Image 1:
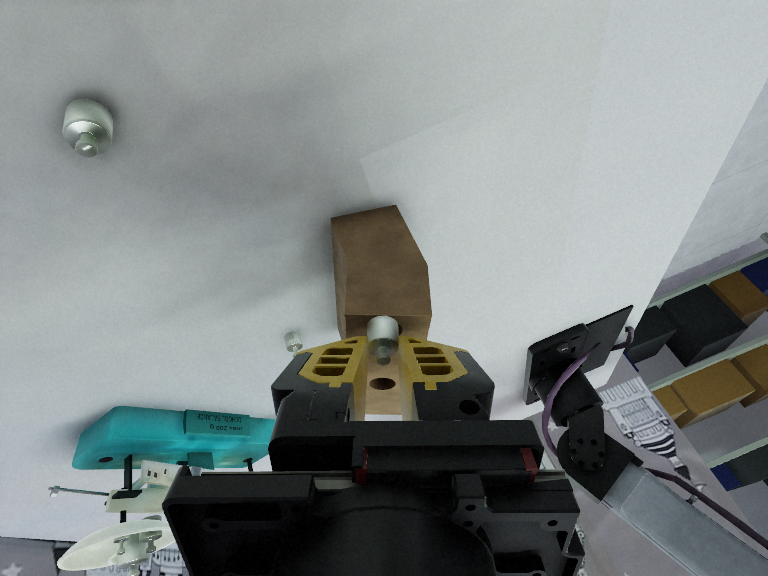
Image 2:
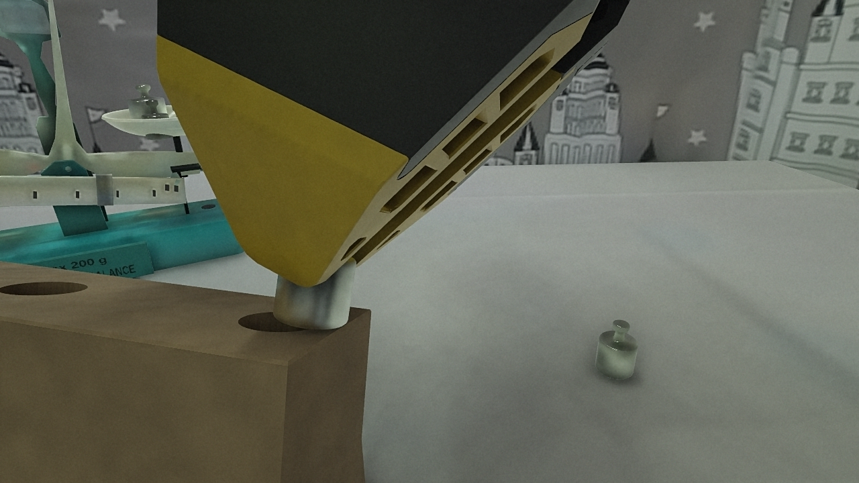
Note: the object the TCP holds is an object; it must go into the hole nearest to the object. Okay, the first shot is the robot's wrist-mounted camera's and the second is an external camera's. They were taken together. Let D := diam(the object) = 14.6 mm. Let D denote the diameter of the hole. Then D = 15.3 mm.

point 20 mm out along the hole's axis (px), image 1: x=387, y=367
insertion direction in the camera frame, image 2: [-0.09, 0.99, 0.08]
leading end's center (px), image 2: x=310, y=318
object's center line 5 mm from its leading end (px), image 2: x=314, y=294
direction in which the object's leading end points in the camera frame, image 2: [-0.16, 0.98, 0.10]
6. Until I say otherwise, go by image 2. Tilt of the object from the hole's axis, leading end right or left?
left
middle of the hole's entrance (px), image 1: x=386, y=330
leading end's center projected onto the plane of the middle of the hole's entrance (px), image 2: x=310, y=322
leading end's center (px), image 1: x=382, y=325
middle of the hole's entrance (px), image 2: x=279, y=321
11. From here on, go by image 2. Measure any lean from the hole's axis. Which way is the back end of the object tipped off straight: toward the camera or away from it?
The back end is tipped toward the camera.
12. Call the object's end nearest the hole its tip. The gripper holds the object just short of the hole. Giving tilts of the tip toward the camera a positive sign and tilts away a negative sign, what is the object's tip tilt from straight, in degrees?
-2°
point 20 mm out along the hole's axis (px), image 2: x=286, y=219
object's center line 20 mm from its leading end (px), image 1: x=383, y=360
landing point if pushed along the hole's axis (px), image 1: x=382, y=323
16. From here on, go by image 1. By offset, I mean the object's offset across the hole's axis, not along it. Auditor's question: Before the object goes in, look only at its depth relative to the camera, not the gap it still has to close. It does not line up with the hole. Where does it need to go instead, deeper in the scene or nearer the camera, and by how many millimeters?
Deeper in the scene, 6 mm
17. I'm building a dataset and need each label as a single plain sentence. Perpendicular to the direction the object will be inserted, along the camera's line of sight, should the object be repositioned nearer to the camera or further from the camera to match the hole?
It should be repositioned further from the camera.
